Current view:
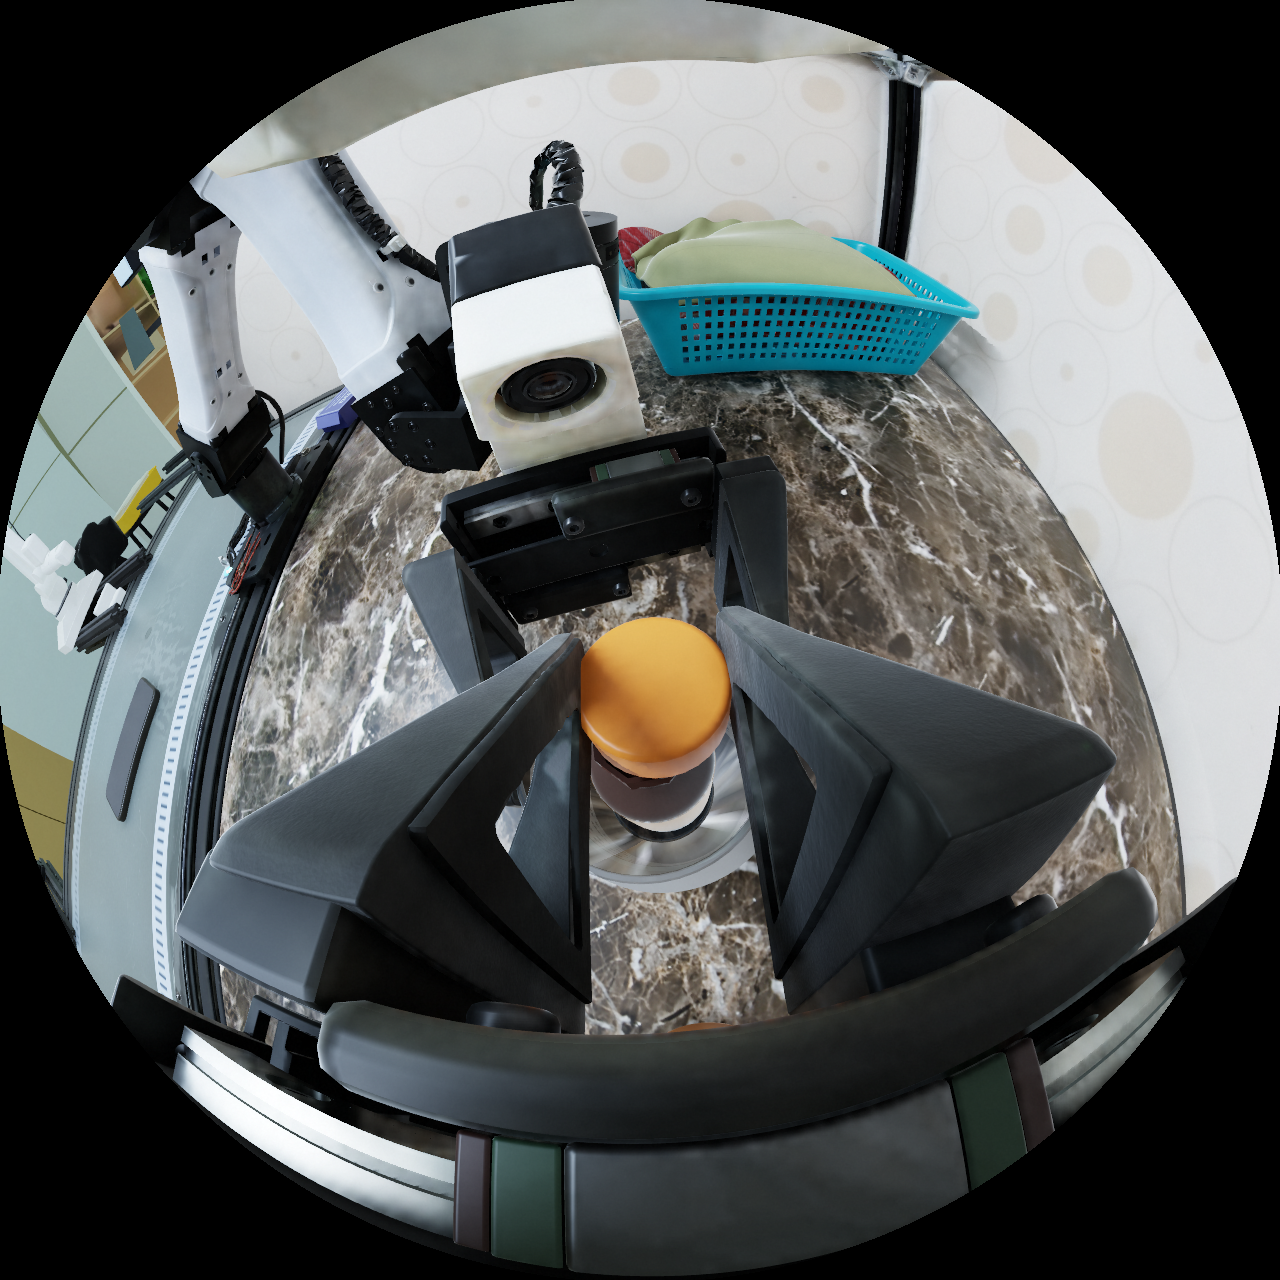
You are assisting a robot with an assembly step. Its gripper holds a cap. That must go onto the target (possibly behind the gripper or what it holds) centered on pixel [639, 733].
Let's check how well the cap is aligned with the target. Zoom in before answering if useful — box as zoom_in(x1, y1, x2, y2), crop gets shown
zoom_in(520, 610, 750, 840)
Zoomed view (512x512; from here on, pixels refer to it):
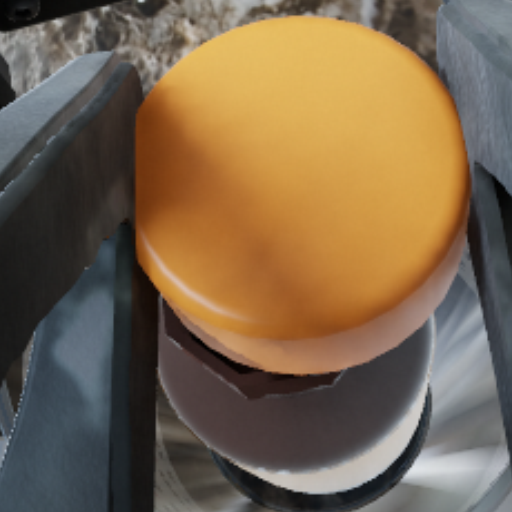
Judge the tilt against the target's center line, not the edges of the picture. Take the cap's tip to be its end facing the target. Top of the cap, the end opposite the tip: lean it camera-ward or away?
Camera-ward
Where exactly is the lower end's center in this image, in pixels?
(305, 218)
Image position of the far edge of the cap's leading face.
(260, 89)
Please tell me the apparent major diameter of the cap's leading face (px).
318 px
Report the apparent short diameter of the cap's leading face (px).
290 px
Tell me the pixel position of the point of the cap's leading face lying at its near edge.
(357, 365)
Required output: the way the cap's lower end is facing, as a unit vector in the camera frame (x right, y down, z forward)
[0.14, 0.52, 0.84]
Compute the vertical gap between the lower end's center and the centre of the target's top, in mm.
16 mm
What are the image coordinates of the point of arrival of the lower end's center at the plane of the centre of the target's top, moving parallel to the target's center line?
(316, 263)
